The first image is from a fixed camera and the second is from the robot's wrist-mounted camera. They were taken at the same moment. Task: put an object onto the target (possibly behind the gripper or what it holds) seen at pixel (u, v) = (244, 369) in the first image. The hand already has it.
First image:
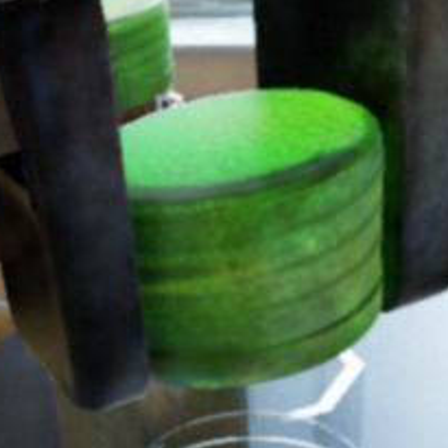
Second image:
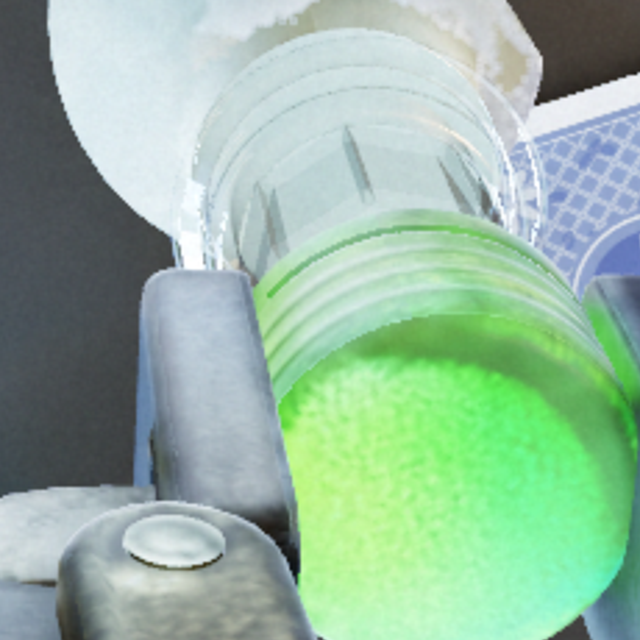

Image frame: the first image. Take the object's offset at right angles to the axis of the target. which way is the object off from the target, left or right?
left

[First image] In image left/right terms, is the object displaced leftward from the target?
Yes

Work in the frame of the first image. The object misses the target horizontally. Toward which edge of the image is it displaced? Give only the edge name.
left

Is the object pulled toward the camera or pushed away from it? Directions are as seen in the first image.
pushed

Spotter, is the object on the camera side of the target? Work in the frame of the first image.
No
